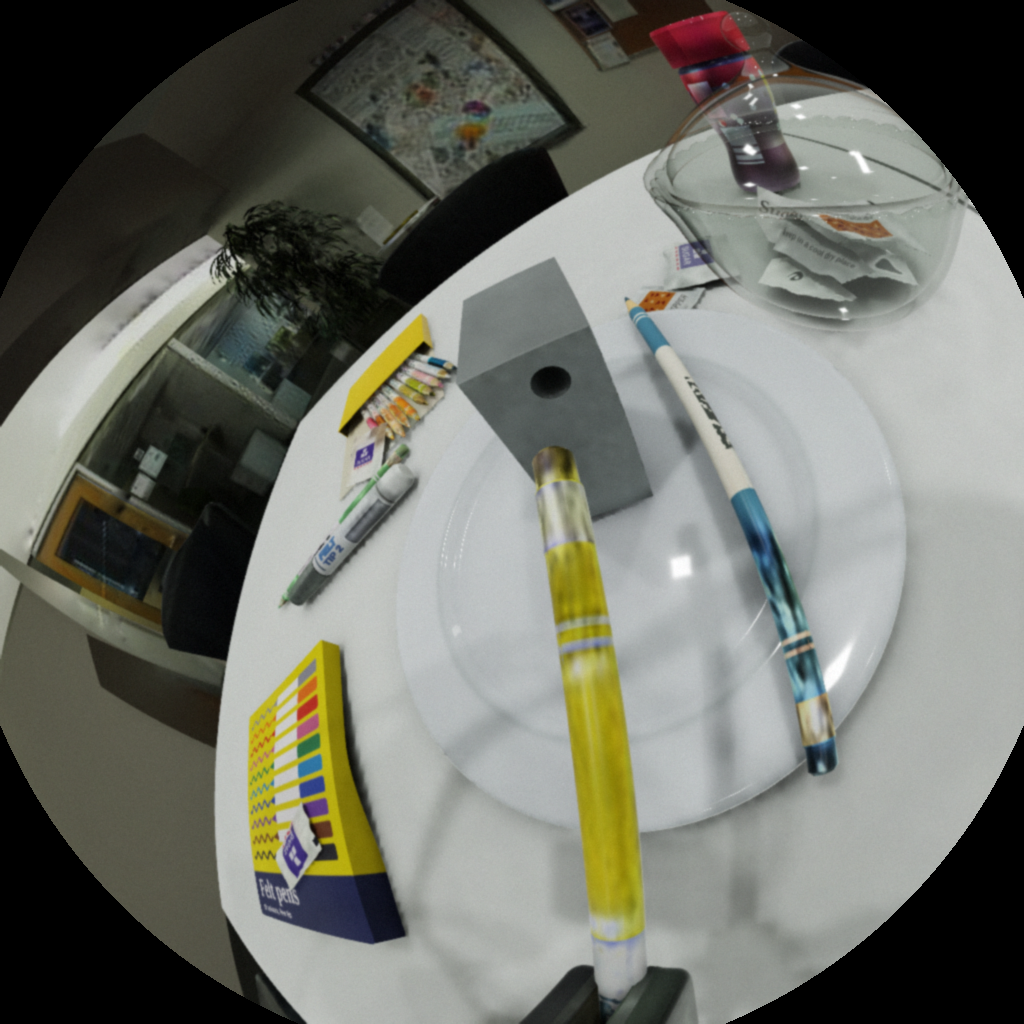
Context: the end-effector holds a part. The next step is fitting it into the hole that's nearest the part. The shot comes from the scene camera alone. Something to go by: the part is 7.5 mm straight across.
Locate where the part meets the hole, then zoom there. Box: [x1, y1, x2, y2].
[360, 240, 760, 640]
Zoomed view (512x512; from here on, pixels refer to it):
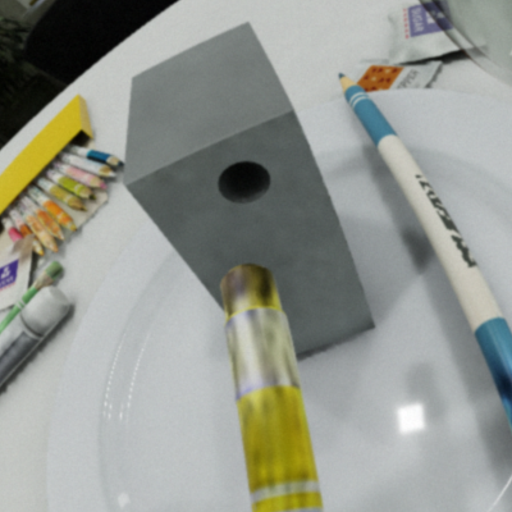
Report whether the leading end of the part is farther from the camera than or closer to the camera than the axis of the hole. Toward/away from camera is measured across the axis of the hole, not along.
closer
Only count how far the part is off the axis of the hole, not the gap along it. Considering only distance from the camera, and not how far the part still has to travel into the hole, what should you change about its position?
Move it farther from the camera
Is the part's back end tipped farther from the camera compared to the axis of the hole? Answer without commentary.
yes
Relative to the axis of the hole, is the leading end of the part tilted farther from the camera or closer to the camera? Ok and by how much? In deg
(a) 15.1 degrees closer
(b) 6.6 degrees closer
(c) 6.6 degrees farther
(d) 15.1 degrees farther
b
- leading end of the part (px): (246, 276)
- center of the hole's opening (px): (244, 183)
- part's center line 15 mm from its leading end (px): (266, 385)
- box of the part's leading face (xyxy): [219, 259, 272, 291]
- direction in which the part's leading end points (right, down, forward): [-0.10, -0.88, 0.47]
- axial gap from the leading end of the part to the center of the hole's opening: 25.4 mm
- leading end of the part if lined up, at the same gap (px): (269, 296)
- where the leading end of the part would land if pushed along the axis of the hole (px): (224, 163)
